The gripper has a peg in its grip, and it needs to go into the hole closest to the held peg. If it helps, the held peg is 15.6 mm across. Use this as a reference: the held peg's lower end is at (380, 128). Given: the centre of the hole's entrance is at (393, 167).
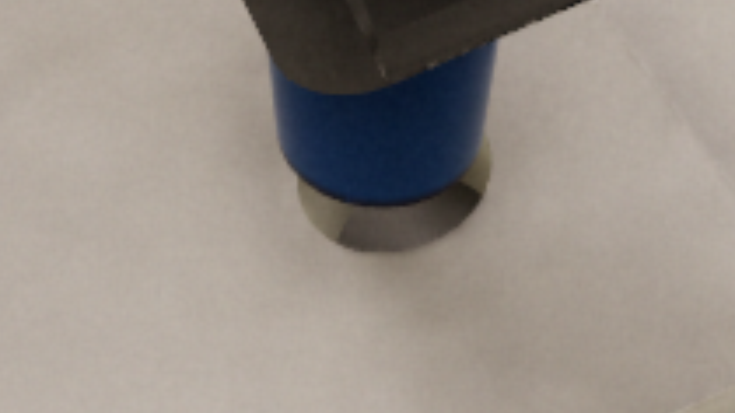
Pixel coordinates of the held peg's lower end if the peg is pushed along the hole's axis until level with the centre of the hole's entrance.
(406, 208)

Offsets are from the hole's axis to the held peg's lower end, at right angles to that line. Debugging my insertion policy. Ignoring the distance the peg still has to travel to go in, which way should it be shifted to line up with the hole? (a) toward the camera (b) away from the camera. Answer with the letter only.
b

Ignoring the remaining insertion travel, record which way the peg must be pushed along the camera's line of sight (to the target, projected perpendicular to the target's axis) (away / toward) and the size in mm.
Away, 4.7 mm

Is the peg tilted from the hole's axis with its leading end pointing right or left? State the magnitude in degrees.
12.7° left

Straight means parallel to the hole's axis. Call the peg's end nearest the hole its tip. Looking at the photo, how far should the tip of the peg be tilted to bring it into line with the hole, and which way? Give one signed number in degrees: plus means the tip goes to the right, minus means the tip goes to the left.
12.7°

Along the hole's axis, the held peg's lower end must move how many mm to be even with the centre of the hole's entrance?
11.1 mm

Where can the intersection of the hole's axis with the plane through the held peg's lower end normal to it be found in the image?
(366, 85)

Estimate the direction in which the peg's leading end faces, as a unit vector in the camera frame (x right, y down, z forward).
[-0.06, 0.59, 0.80]
